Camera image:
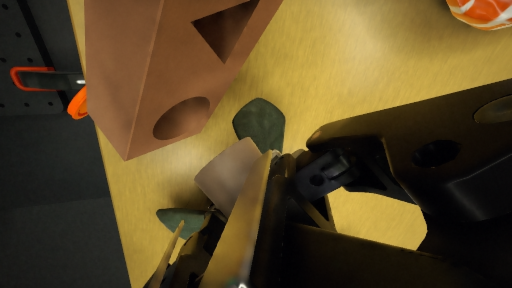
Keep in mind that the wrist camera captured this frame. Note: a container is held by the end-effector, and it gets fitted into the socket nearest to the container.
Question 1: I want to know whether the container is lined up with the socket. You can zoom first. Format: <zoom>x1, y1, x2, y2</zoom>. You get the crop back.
<zoom>100, 10, 300, 210</zoom>
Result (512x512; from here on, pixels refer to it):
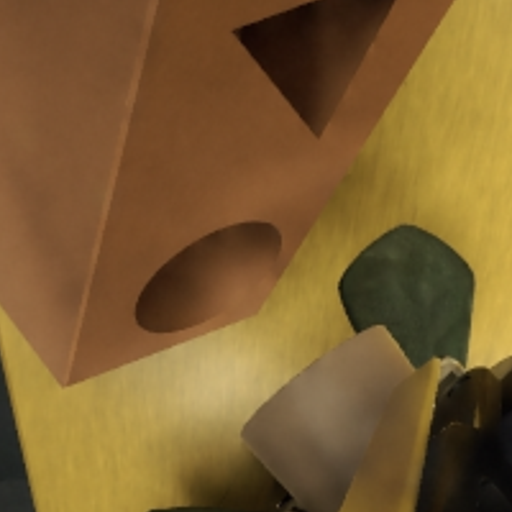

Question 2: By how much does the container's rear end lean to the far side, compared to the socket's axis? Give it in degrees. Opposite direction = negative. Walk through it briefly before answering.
If it were straight, the container would be seen about 82° from end-on
It's seen about 81° from end-on
Its rear end leans 82 - 81 = 1° to the near side, so its leading end points to the far side
Final answer: -1

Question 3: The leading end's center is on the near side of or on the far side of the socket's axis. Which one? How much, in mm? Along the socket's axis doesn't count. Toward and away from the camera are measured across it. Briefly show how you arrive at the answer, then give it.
Leading end at (316, 381), socket at (215, 280)
Gap along the axis ≈ 42.1 mm
Pushed straight in, it lands at (216, 260)
Its miss has a component of 15.5 px to the near side
Scale that way ≈ 1.69 px/mm
Offset = 15.5 / 1.69 = 9.2 mm
Final answer: near side, 9.2 mm
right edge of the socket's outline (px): (280, 234)
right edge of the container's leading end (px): (384, 328)
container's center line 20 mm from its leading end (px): (364, 442)
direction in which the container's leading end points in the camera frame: [-0.63, -0.77, 0.11]
